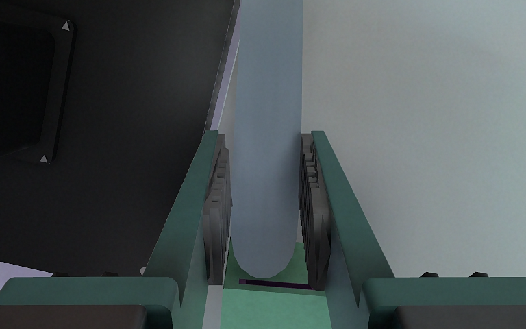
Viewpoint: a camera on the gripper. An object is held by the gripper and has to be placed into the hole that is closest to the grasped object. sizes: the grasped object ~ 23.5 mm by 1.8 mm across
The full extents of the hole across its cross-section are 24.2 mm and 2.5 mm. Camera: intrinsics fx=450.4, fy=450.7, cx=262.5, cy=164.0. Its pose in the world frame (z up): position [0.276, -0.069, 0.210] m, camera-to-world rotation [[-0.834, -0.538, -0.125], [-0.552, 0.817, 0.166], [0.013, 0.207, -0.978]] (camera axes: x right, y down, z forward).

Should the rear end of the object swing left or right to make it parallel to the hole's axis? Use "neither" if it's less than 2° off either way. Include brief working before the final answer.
Leading end at [262, 276]
50 mm back along its center line: [267, 142]
If it were straight, that would be at [277, 149]
The difference has a component of 11.2 px left
At about 3.07 px/mm, that's 11.2 / 3.07 = 3.6 mm
Its rear end leans asin(3.6 / 50) = 4° that way, so its leading end points right
=> Right
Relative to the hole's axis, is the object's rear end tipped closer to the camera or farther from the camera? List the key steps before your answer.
If it were straight, the object would be seen about 53° from end-on
It's seen about 60° from end-on
Its rear end leans 60 - 53 = 7° farther from the camera, so its leading end points closer to the camera
=> Farther
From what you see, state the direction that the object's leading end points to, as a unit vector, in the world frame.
[-0.52, 0.85, -0.08]
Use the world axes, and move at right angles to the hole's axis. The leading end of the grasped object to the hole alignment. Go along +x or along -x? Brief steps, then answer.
Move right ≈ 6.2 mm, along [-0.89, -0.45, 0.09]
Move farther from the camera ≈ 0.6 mm, along [0.02, -0.22, -0.98]
x: 6.2 × -0.89 + 0.6 × 0.02 = -5.5 mm
=> -x
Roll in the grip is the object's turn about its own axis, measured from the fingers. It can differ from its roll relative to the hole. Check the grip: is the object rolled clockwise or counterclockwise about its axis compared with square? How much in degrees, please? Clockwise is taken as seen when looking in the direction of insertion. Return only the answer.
Counterclockwise, 2°
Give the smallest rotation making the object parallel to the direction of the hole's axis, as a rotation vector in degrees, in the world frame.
[-6, -4, -3]
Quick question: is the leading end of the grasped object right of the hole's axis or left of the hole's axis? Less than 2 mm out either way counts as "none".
Left
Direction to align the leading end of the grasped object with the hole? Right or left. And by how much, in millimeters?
Right, 6.2 mm
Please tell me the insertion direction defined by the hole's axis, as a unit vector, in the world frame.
[-0.46, 0.86, -0.20]
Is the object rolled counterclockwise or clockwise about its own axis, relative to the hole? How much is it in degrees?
Counterclockwise, 2°
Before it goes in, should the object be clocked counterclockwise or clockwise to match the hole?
clockwise
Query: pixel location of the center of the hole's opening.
[278, 284]
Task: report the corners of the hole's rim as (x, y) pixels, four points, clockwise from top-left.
[245, 279], [311, 285], [311, 289], [245, 283]
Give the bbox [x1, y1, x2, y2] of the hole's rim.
[245, 279, 311, 289]
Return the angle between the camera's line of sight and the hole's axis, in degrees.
52°
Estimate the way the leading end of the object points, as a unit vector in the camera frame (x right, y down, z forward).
[-0.03, 0.96, 0.28]
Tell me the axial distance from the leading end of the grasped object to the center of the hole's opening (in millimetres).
3.0 mm
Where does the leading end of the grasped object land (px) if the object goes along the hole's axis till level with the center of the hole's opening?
[261, 283]
